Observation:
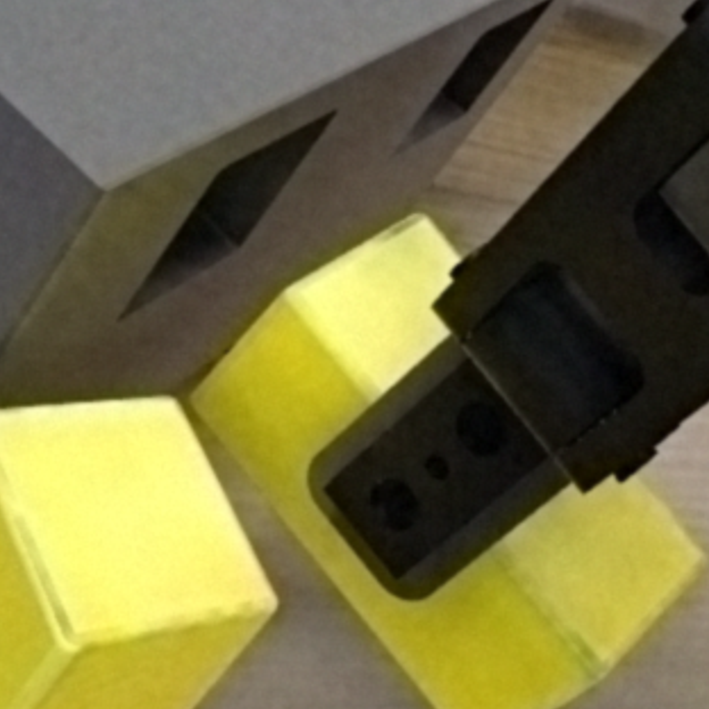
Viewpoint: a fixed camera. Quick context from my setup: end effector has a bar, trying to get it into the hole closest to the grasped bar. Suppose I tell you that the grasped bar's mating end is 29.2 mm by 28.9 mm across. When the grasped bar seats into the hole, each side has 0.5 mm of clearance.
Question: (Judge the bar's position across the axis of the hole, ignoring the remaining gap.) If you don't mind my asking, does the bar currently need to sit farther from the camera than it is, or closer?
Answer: farther
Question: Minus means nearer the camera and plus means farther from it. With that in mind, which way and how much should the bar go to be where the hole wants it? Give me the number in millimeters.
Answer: +3 mm
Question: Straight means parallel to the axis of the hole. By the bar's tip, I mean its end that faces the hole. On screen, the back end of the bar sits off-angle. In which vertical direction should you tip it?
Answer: Up
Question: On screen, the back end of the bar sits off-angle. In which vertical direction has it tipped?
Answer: Down
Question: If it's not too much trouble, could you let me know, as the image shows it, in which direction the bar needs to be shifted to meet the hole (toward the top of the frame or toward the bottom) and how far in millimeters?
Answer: Toward the top of the frame, 2 mm
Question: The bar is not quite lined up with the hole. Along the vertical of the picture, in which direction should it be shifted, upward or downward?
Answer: Upward
